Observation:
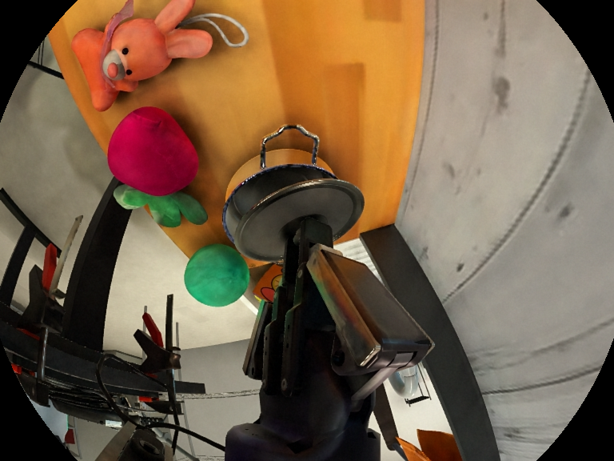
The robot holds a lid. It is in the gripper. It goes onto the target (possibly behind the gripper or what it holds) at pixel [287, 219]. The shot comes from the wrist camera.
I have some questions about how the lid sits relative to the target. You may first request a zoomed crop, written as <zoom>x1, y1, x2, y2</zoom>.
<zoom>140, 30, 440, 330</zoom>
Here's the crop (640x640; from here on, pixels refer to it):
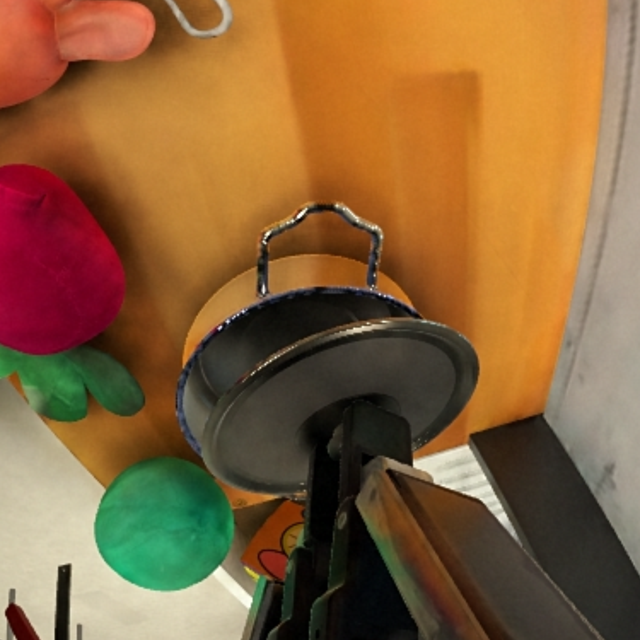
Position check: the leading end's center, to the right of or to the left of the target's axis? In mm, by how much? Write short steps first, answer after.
Leading end at [345, 419], target at [315, 404]
Gap along the axis ≈ 11.5 mm
Pushed straight on, it lands at [337, 395]
Its miss has a component of 23.8 px to the right
Scale that way ≈ 2.8 px/mm
Offset = 23.8 / 2.8 = 8.5 mm
Answer: right, 8.5 mm
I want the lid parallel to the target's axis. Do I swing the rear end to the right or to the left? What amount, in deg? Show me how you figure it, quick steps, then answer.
Leading end at [345, 419]
10 mm back along its center line: [354, 444]
If it were straight, that would be at [352, 442]
The difference has a component of 2.1 px to the right
At about 3.04 px/mm, that's 2.1 / 3.04 = 0.7 mm
Its rear end leans asin(0.7 / 10) = 4° that way, so its leading end points to the left
Answer: left, 4°
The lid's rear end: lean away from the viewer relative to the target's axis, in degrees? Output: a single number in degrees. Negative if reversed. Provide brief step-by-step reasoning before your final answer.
If it were straight, the lid would be seen about 51° from end-on
It's seen about 61° from end-on
Its rear end leans 61 - 51 = 10° away from the viewer, so its leading end points toward the viewer
Answer: 10
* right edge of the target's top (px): [446, 368]
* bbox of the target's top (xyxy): [175, 287, 446, 484]
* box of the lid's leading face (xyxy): [200, 313, 476, 489]
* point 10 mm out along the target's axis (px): [321, 425]
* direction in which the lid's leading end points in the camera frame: [-0.33, -0.82, 0.46]
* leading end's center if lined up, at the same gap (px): [321, 429]
